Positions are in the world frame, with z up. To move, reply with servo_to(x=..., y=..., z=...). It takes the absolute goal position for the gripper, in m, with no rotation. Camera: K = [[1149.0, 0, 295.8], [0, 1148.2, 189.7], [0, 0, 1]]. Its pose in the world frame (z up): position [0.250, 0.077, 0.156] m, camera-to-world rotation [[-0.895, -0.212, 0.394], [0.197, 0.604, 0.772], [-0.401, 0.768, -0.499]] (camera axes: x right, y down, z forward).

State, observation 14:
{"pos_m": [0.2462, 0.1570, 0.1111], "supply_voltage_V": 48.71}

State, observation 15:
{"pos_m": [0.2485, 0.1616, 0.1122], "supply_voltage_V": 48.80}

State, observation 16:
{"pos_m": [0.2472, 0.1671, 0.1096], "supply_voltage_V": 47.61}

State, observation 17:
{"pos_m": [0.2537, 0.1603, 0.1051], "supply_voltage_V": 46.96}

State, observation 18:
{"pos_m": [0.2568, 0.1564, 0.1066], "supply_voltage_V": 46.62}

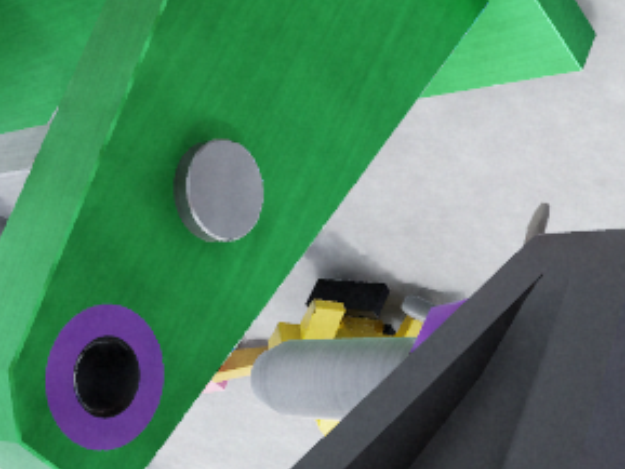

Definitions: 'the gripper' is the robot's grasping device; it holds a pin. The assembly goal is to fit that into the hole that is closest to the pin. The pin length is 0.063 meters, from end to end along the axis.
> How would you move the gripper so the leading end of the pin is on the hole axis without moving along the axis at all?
servo_to(x=0.2569, y=0.1562, z=0.1071)
